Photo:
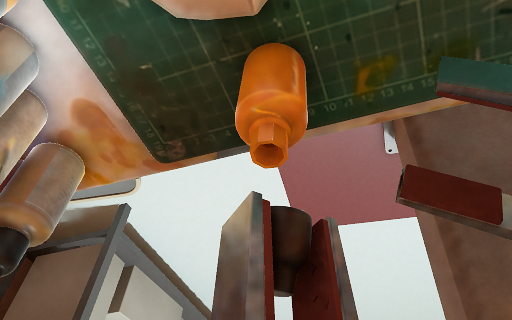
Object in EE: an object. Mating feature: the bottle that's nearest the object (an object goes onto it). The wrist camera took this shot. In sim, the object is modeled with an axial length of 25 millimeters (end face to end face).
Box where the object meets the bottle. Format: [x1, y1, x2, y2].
[140, 60, 400, 320]
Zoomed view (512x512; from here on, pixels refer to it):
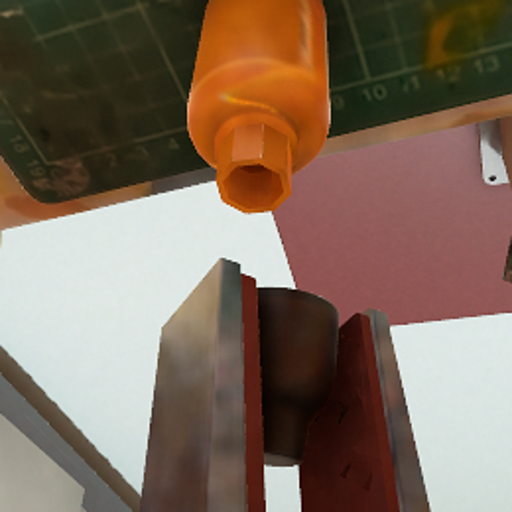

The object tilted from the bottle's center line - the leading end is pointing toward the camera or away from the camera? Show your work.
If it were straight, the object would be seen about 50° from end-on
It's seen about 68° from end-on
Its tail end leans 68 - 50 = 18° away from the camera, so its leading end points toward the camera
Answer: Toward

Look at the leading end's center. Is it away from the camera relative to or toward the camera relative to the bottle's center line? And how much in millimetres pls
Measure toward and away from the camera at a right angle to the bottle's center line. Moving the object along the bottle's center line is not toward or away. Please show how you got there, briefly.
Leading end at (281, 309), bottle at (253, 186)
Gap along the axis ≈ 30.2 mm
Pushed straight on, it lands at (284, 189)
Its miss has a component of 0.9 px away from the camera
Scale that way ≈ 3.82 px/mm
Offset = 0.9 / 3.82 = 0.2 mm
Answer: Away, 0.2 mm

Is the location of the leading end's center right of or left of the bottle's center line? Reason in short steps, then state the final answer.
Leading end at (281, 309), bottle at (253, 186)
Gap along the axis ≈ 30.2 mm
Pushed straight on, it lands at (284, 189)
Its miss has a component of 31.5 px right
Scale that way ≈ 5.12 px/mm
Offset = 31.5 / 5.12 = 6.2 mm
Answer: Right

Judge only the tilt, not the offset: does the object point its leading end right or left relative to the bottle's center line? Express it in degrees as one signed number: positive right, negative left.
3

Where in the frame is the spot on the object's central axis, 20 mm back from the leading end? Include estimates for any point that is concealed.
(270, 428)

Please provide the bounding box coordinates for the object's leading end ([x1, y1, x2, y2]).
[224, 285, 339, 330]

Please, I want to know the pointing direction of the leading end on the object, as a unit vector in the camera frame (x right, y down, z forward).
[0.12, -0.86, 0.49]

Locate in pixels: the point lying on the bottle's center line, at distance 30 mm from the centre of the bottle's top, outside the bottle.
(244, 305)

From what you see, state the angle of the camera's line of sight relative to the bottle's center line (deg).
42°

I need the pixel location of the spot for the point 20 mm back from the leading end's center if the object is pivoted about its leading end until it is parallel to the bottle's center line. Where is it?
(278, 412)

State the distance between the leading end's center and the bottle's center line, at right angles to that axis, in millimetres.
6.2 mm
